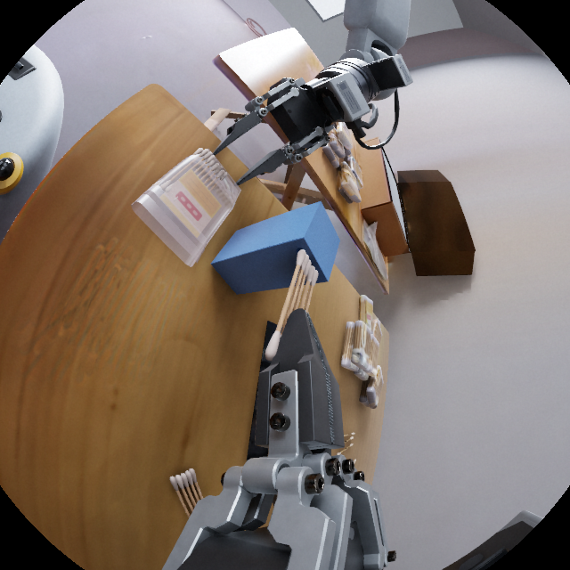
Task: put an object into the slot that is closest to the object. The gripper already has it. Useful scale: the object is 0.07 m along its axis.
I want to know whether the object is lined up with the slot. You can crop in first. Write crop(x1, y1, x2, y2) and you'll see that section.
crop(260, 220, 360, 320)
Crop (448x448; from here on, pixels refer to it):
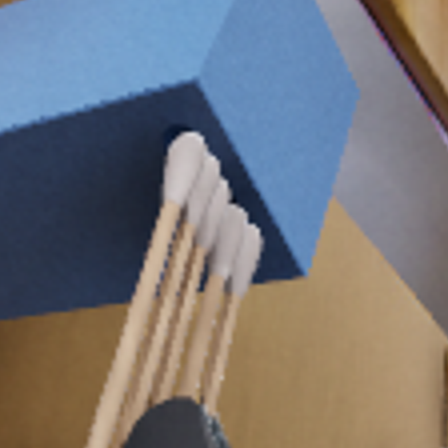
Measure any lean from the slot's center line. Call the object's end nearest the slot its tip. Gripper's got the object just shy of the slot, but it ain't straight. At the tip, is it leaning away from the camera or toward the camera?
Away
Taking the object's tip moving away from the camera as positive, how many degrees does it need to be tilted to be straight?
-4°
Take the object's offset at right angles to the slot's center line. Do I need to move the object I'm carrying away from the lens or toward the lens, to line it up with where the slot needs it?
I need to move it away from the lens.
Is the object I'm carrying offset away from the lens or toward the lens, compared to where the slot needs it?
It's offset toward the lens.
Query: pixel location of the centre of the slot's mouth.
(206, 187)
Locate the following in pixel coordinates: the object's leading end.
(220, 184)
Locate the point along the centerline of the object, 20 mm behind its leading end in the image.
(192, 290)
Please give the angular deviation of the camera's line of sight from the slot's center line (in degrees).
45
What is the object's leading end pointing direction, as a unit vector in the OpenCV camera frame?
[0.24, -0.70, 0.67]
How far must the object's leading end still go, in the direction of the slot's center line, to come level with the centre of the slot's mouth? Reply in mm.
2.1 mm
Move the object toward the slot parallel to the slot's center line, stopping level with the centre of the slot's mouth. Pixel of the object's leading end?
(224, 173)
